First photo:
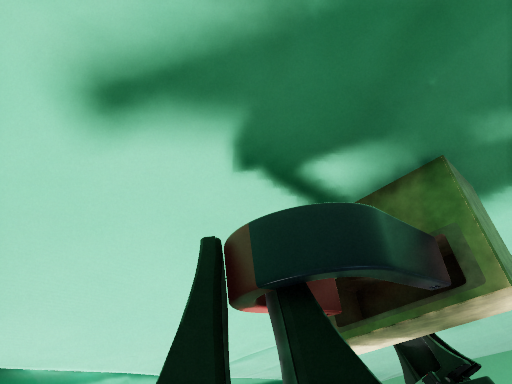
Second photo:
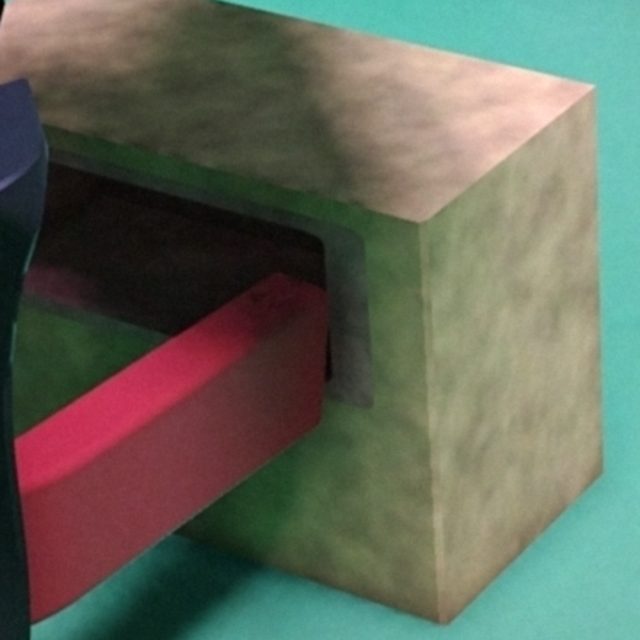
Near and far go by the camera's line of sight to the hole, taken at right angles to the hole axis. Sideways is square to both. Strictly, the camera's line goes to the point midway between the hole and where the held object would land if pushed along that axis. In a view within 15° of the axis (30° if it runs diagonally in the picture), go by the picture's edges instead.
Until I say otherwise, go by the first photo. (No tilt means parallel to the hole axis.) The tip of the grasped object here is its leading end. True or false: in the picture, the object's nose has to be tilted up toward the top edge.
False

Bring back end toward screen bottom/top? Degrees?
Toward screen top, 4°

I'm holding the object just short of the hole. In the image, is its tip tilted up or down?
Up

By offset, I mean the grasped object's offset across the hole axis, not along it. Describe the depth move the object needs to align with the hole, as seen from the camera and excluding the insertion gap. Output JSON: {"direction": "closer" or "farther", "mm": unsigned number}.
{"direction": "closer", "mm": 3.4}

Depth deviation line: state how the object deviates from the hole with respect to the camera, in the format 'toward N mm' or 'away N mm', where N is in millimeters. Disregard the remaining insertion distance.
away 3.4 mm

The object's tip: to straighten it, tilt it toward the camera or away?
Toward, by 3°.

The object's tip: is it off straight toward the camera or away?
Away, by 3°.

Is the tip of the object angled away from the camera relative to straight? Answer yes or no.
yes

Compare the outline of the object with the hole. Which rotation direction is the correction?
Counterclockwise

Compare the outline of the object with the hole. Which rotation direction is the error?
Clockwise

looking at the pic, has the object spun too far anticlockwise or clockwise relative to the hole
clockwise
